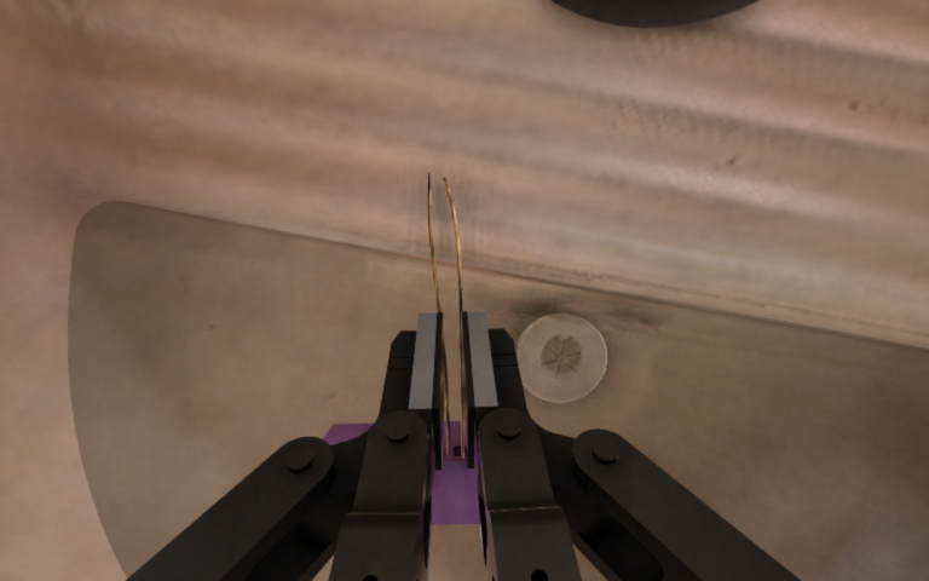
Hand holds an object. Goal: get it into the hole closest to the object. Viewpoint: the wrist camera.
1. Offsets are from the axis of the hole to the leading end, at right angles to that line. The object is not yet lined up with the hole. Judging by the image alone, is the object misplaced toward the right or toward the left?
Toward the left
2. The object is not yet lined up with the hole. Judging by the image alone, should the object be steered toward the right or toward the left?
Toward the right
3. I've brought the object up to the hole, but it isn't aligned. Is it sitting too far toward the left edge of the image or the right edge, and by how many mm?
The left edge, 3 mm
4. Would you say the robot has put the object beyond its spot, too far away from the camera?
No
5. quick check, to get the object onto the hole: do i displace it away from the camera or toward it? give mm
away from the camera, 4 mm
